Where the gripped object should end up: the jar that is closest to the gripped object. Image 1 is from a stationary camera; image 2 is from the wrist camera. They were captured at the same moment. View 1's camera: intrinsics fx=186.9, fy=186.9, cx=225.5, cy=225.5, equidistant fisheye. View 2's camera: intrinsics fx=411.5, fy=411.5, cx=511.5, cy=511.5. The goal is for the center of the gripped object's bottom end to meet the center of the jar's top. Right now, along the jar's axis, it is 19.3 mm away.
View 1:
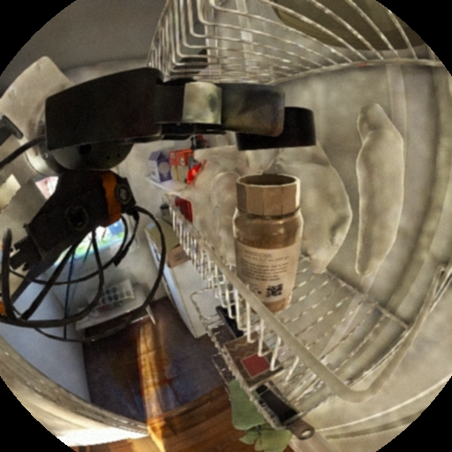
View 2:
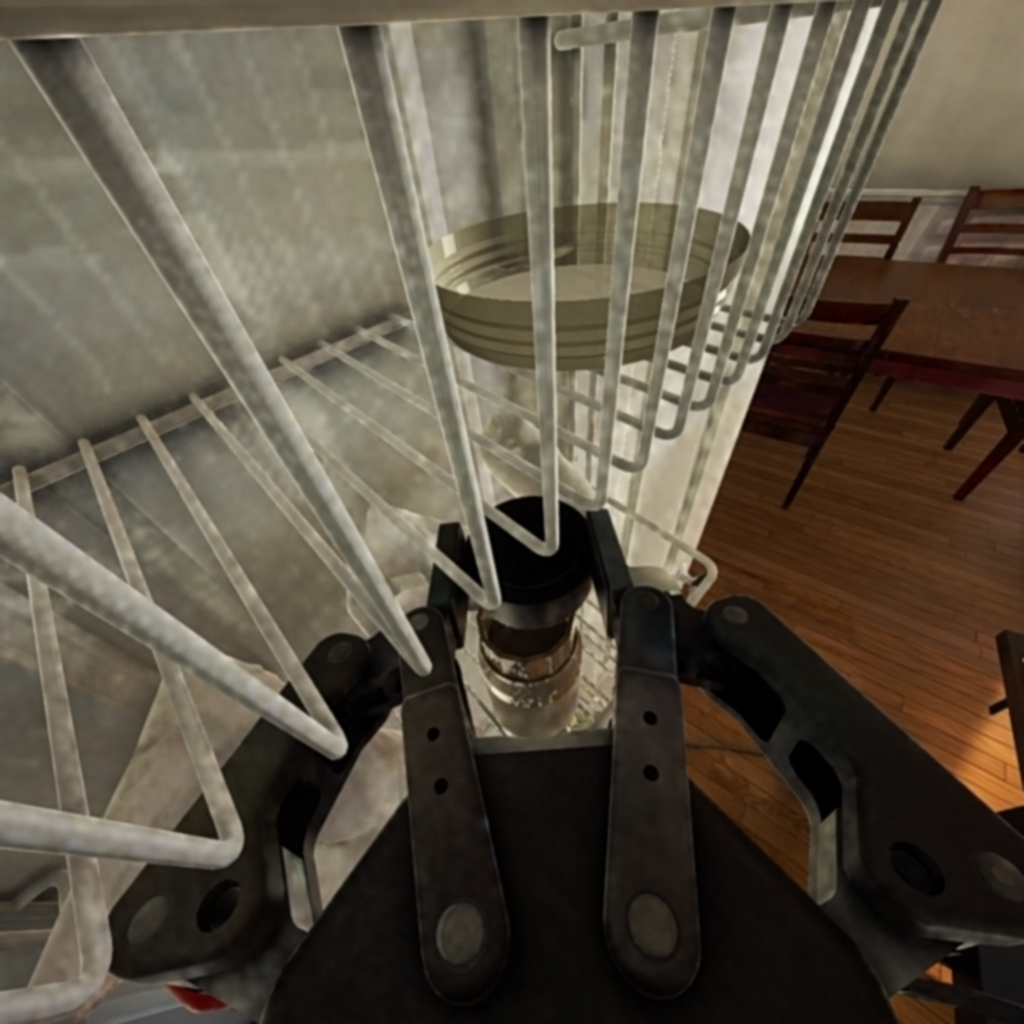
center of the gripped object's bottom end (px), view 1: [276, 146]
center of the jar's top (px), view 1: [267, 178]
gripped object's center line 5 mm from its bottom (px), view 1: [275, 138]
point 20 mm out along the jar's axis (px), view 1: [266, 145]
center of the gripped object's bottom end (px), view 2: [531, 572]
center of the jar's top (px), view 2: [524, 614]
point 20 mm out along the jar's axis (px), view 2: [520, 586]
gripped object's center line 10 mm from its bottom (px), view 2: [529, 557]
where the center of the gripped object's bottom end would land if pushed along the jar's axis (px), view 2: [535, 600]
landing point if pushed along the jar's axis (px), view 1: [277, 180]
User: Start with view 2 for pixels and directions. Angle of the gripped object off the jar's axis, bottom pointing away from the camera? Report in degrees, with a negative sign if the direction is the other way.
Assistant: 4
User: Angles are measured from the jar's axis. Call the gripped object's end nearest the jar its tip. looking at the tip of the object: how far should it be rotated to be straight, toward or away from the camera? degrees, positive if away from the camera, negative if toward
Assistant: -4°
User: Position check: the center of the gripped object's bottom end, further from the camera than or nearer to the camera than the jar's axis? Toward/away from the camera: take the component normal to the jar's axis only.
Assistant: further
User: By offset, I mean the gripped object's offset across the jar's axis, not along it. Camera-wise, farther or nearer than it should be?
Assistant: Farther
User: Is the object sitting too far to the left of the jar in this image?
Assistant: No
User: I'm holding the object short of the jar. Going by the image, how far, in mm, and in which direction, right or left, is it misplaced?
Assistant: 5.0 mm, right
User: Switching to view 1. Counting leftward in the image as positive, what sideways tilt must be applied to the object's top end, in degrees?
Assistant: -4°
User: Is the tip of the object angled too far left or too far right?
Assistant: Too far right
